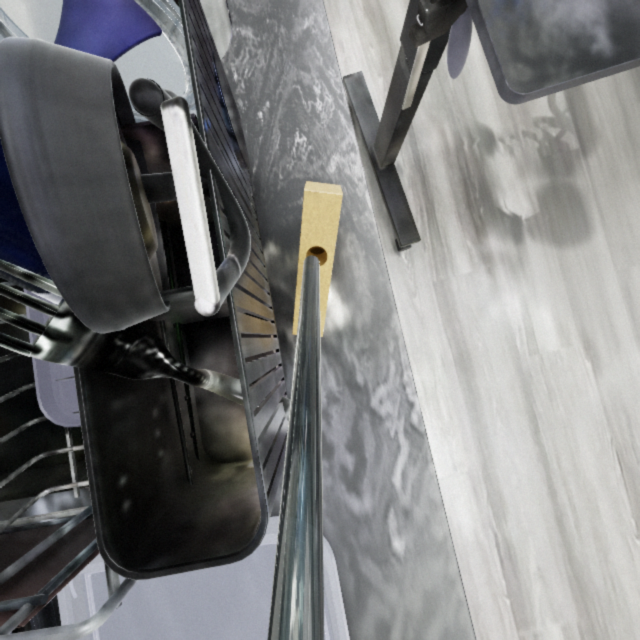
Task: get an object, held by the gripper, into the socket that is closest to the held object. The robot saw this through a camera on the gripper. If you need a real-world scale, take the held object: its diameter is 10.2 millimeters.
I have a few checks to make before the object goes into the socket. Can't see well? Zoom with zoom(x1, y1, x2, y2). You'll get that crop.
zoom(260, 220, 360, 320)
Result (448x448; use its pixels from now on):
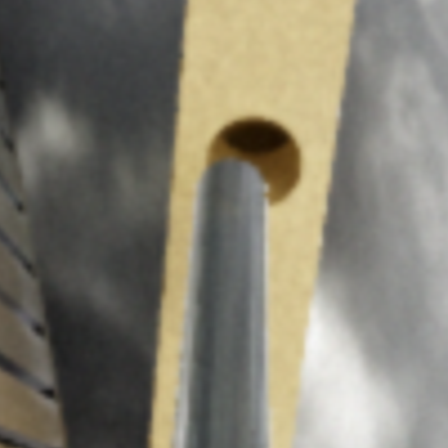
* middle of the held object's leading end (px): (231, 192)
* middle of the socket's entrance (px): (253, 164)
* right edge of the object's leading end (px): (266, 194)
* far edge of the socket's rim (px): (251, 209)
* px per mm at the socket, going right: 6.9
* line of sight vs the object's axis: 22°
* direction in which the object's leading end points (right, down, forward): [-0.01, -0.53, 0.85]
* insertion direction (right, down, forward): [0.00, -0.52, 0.86]
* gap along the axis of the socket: 3.0 mm
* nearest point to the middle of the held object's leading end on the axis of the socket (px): (253, 171)
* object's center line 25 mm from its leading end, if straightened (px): (226, 262)
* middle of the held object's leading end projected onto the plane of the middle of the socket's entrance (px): (231, 184)

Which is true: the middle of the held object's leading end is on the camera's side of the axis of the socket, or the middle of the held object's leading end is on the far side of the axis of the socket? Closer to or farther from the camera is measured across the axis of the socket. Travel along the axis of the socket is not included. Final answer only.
far side

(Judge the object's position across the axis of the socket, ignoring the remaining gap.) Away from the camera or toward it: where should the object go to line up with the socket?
Toward it
